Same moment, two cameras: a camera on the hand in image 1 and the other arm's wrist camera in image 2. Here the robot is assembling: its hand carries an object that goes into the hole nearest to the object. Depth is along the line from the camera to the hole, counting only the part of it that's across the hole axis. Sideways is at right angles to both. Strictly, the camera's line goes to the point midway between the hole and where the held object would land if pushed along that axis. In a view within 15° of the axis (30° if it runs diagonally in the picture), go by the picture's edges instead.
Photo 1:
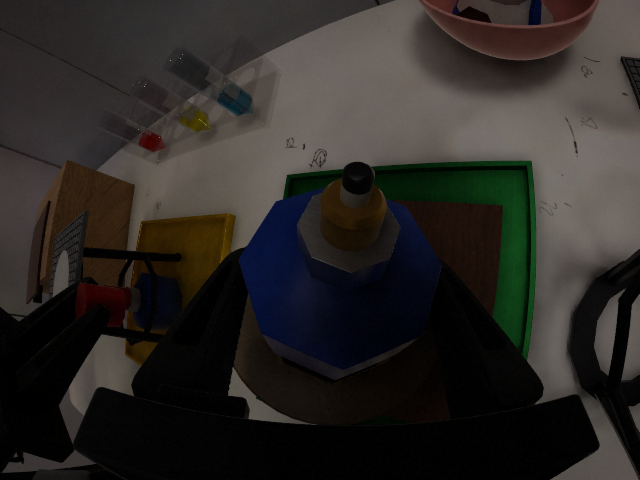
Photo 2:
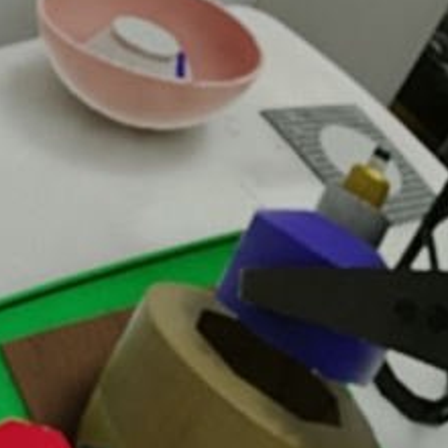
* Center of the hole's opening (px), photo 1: (334, 308)
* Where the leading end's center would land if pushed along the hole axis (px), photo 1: (334, 307)
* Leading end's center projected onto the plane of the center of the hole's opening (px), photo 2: (270, 363)
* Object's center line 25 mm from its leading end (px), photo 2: (322, 275)
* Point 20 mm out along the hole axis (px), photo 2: (299, 322)
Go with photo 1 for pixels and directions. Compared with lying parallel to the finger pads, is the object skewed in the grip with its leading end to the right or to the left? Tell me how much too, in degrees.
1° right
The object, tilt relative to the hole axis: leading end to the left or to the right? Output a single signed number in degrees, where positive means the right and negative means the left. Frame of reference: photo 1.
-1
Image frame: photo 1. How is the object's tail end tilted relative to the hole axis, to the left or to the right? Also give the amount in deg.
1° right
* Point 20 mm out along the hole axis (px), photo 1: (336, 296)
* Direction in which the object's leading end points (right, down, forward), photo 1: [-0.02, 0.51, 0.86]
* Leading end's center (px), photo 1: (336, 298)
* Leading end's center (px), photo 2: (290, 332)
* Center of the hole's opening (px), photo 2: (271, 364)
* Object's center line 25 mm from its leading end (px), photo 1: (340, 274)
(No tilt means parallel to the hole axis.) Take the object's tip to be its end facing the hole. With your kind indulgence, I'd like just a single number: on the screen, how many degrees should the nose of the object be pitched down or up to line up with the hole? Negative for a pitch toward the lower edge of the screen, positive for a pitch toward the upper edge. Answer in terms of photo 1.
+4°
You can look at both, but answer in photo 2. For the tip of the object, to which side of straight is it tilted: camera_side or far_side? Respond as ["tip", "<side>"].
["tip", "camera_side"]
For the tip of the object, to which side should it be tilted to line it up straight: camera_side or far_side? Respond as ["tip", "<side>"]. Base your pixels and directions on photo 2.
["tip", "far_side"]
